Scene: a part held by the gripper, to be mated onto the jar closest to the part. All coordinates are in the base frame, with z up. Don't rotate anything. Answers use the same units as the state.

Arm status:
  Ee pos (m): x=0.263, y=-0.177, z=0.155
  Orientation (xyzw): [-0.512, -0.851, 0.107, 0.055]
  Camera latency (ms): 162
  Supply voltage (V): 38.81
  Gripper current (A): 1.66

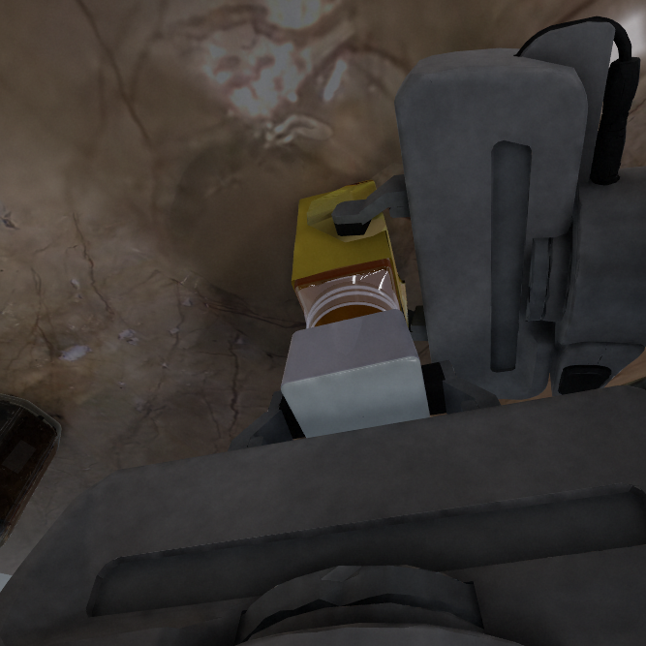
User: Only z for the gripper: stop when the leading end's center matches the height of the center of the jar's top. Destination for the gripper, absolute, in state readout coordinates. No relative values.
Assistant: x=0.263, y=-0.177, z=0.140
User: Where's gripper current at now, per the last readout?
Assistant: 1.66 A
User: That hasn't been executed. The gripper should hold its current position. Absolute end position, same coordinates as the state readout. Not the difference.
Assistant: x=0.263, y=-0.177, z=0.155
